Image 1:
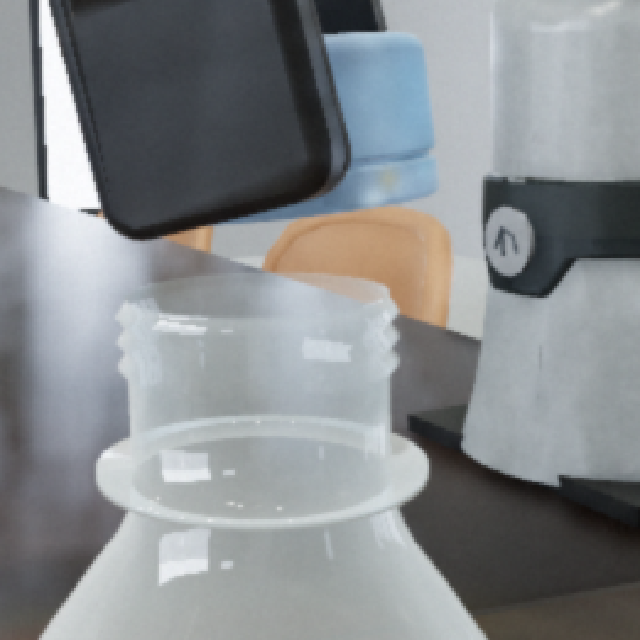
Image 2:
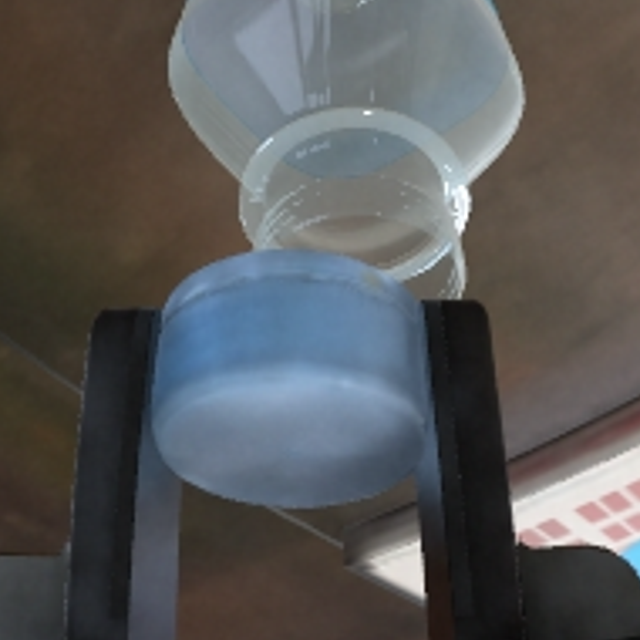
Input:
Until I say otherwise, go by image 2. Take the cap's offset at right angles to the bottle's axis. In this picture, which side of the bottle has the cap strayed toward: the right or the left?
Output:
It has strayed toward the left.
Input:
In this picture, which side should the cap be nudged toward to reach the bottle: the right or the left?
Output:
It should be nudged toward the right.
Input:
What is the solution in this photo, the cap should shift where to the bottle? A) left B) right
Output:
B
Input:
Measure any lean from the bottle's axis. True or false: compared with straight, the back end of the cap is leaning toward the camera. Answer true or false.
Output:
false
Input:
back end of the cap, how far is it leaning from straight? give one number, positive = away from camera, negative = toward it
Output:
+5°
